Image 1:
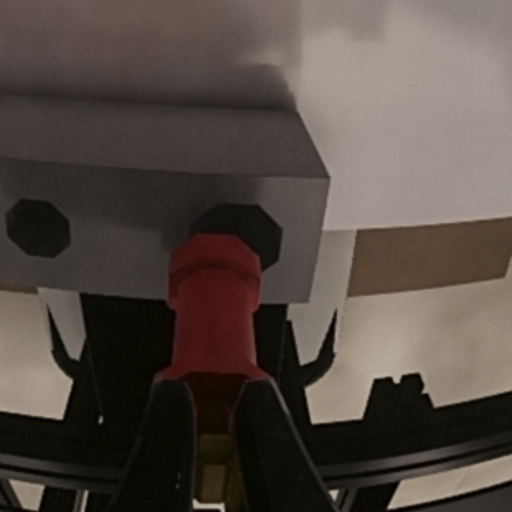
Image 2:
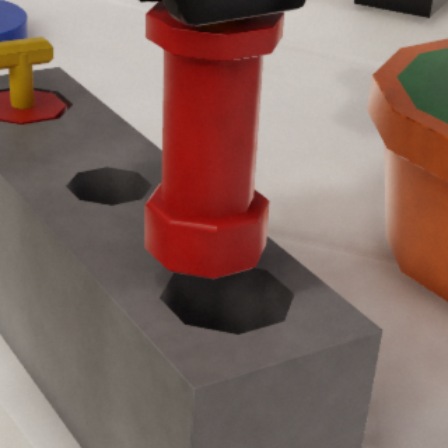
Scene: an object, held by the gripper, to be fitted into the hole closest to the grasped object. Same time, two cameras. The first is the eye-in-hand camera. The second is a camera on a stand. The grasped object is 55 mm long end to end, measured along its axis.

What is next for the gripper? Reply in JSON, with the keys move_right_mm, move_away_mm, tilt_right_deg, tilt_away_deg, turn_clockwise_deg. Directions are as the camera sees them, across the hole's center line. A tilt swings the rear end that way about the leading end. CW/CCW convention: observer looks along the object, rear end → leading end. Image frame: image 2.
{"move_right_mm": 4.2, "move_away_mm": -2.9, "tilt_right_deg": 1, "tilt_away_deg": 0, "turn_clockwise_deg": 0}
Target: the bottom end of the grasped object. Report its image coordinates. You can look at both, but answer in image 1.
(213, 267)
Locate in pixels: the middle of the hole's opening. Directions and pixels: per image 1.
(234, 244)
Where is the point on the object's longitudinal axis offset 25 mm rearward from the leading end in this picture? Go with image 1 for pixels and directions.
(213, 346)
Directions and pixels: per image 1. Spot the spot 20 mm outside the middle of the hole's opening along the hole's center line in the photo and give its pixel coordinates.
(239, 298)
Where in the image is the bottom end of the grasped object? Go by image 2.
(205, 251)
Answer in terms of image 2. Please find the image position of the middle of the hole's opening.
(227, 296)
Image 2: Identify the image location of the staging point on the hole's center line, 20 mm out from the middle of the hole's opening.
(235, 189)
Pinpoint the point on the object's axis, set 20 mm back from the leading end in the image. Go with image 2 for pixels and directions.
(210, 139)
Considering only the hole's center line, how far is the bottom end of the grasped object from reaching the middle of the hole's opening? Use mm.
7 mm
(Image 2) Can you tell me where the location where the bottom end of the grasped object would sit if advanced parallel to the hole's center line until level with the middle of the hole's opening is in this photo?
(203, 285)
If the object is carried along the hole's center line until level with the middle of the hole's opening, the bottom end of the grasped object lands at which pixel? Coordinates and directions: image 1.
(213, 250)
